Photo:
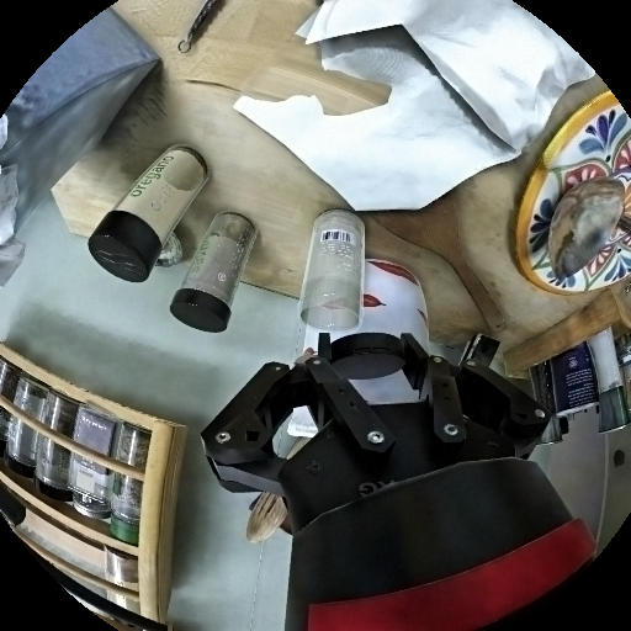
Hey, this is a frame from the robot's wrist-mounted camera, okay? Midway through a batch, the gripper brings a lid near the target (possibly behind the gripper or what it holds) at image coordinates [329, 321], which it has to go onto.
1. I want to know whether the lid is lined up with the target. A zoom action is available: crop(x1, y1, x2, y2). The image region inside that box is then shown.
crop(280, 220, 500, 440)
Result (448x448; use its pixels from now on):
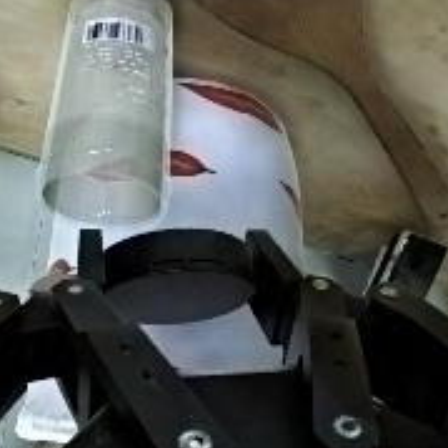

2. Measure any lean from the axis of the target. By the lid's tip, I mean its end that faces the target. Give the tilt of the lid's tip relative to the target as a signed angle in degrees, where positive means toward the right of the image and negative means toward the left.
-7°

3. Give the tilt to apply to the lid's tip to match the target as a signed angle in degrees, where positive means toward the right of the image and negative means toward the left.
+7°

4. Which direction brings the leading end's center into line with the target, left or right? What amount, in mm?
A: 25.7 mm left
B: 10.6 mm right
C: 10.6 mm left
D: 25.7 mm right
A

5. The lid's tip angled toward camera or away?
away
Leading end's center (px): [173, 264]
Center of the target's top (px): [100, 205]
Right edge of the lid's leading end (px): [249, 261]
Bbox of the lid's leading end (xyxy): [94, 227, 251, 292]
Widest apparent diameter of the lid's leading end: 157 px
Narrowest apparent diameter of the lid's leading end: 63 px
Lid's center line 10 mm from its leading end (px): [175, 293]
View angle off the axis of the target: 63 degrees
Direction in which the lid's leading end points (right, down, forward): [0.01, -0.85, 0.52]
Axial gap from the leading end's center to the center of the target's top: 19.6 mm
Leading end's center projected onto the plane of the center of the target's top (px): [175, 210]
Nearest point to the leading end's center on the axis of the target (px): [94, 258]
